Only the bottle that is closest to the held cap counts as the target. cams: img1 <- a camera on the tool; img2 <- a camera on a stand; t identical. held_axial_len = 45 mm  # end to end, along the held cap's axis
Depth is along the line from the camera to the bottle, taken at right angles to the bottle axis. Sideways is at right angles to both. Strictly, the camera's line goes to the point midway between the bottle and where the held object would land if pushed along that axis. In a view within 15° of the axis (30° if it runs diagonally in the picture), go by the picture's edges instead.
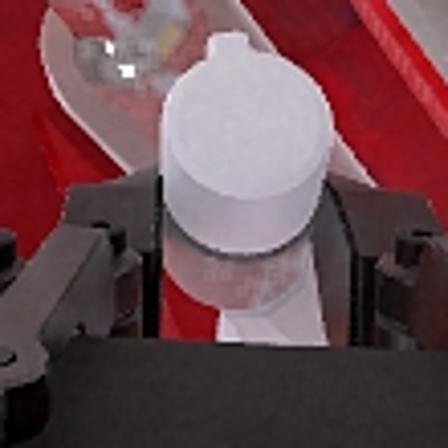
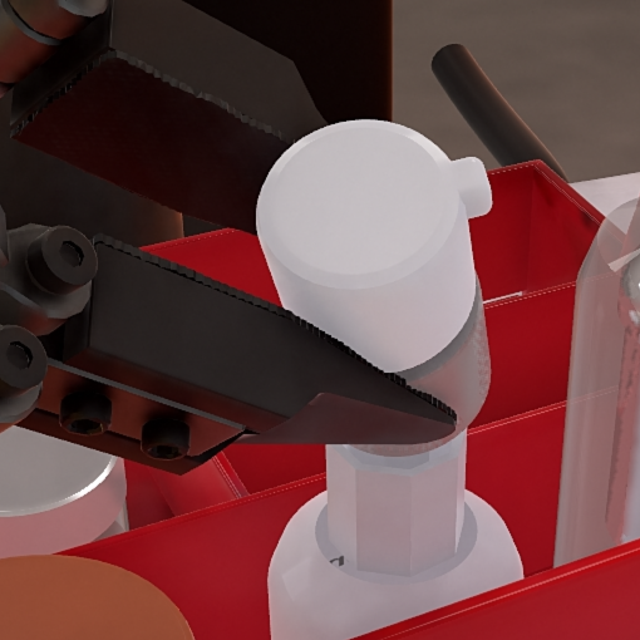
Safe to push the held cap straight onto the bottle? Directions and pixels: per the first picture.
Not yet. Swing the held cap's back end 16 degrees to the left and 23 degrees further from the camera, pivoting on its bottom. Then push it straight on.
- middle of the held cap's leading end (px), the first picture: x=232, y=238
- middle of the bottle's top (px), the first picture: x=256, y=265
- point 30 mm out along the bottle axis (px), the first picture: x=178, y=182
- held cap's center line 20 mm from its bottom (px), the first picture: x=238, y=191
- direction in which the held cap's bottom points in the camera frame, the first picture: [0.04, 0.51, 0.86]
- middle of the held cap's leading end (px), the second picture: x=401, y=377
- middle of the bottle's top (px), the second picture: x=397, y=431
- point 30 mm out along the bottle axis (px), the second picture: x=397, y=250
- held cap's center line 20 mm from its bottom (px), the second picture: x=384, y=306
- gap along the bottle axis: 9 mm
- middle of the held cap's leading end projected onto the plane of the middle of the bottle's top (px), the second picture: x=400, y=430
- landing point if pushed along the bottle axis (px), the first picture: x=255, y=263
